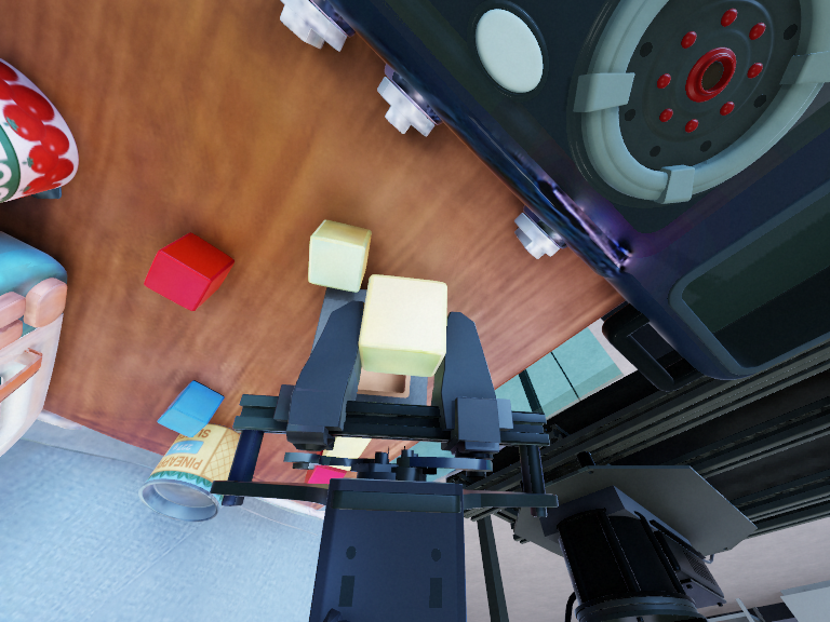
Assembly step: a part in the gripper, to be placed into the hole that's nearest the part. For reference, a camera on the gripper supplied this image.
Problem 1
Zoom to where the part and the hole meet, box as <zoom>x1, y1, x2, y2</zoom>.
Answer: <zoom>270, 260, 480, 470</zoom>
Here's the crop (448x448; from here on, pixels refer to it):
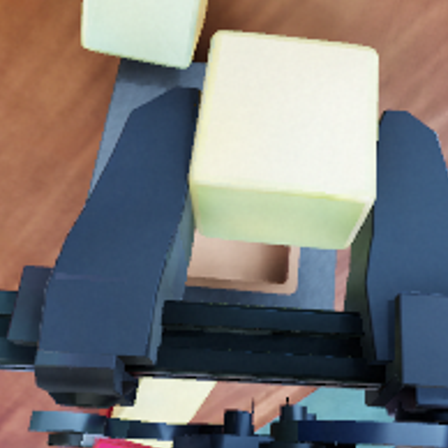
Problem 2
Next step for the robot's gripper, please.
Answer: Shift the part 11 mm left and 5 mm to the far side. Then push it straight in.
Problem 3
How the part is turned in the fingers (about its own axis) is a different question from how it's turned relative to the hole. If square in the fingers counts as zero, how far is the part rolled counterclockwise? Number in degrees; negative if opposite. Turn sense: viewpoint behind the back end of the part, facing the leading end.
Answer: -2
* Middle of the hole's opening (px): [228, 215]
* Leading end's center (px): [279, 175]
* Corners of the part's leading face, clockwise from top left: [216, 105], [353, 119], [348, 253], [196, 239]
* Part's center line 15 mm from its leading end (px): [284, 144]
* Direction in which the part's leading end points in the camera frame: [-0.09, 0.47, 0.88]
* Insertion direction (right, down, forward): [-0.09, 0.48, 0.87]
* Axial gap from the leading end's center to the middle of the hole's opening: 38 mm
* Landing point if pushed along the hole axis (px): [271, 235]
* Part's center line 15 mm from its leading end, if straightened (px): [284, 143]
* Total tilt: 1 degree
